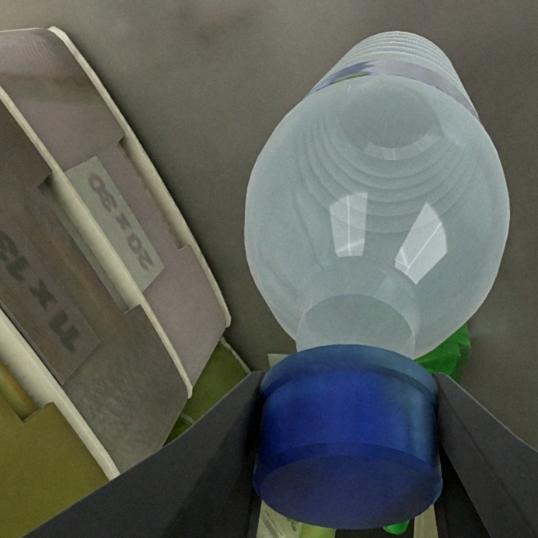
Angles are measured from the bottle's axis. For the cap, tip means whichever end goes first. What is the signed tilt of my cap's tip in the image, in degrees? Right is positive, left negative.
-6°
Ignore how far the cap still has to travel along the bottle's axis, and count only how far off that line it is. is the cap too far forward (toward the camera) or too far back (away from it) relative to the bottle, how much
too far back, 4 mm
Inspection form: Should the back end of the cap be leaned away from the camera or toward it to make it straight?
The back end should be leaned 17° toward the camera.
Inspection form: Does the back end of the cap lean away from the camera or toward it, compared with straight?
The back end leans 17° away from the camera.
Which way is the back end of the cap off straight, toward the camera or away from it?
Away from the camera, by 17°.
